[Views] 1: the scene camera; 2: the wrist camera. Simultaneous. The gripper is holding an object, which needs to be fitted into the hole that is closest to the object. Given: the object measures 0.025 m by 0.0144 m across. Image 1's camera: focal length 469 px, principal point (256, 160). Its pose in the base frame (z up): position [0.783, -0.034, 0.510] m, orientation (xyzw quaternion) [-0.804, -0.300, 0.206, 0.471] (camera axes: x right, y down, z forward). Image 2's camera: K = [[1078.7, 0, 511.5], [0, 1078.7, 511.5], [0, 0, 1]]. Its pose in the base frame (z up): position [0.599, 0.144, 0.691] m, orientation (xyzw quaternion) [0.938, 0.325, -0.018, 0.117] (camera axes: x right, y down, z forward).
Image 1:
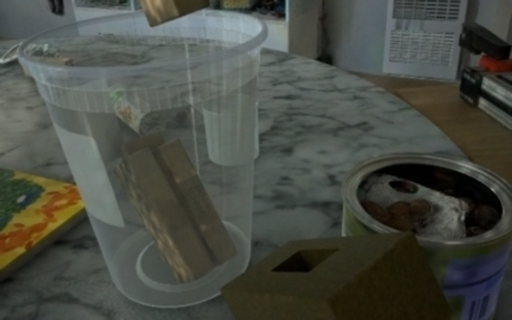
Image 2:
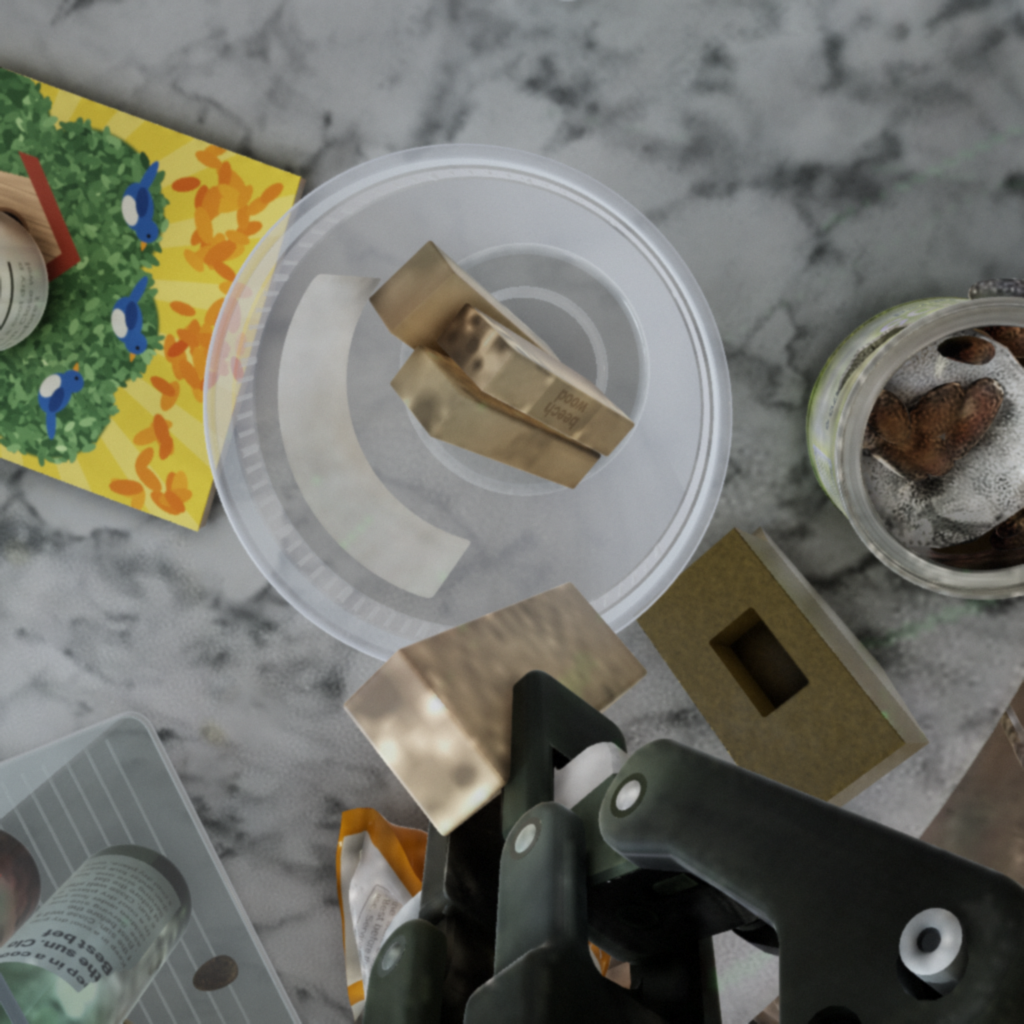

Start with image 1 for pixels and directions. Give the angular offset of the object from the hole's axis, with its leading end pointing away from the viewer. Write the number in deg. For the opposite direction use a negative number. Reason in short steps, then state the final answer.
If it were straight, the object would be seen about 106° from end-on
It's seen about 90° from end-on
Its tail end leans 106 - 90 = 16° toward the viewer, so its leading end points away from the viewer
So: 16
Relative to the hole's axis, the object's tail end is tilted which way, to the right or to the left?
right
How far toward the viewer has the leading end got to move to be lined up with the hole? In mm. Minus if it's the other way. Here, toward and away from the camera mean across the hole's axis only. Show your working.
Image 1: leading end at (179, 17), hole at (303, 260)
Image 2: leading end at (586, 647), hole at (757, 661)
Let g be the gap along the axis, d the offset away from image 1's camera, and s the offset to the right in image 1
s ≈ -0.5 mm
In image 1 it looks 100.1 mm out along the axis: 0.96 g + 0.28 d = 100.1
In image 2 it looks 2.5 mm across the axis (down is positive): -0.96 d - 0.27 s = 2.5
Solving: g = 105.0 mm, d = -2.5 mm
So: -2.5
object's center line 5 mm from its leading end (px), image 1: (174, 4)
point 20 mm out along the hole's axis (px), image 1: (280, 215)
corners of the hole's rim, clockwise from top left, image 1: (269, 271), (299, 250), (340, 248), (308, 272)
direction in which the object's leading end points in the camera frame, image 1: [0.32, 0.89, 0.32]
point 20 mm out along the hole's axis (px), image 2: (732, 657)
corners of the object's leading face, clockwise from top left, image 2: (524, 623), (571, 579), (649, 672), (601, 714)
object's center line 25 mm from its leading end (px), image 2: (542, 672)
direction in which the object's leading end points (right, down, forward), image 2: [0.39, -0.08, 0.92]
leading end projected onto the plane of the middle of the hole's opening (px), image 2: (757, 670)
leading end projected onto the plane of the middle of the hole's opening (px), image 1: (303, 262)
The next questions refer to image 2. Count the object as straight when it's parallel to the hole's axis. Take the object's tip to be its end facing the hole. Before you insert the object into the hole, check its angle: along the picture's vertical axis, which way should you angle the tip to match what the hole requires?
Down
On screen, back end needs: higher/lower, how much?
Higher, 13°
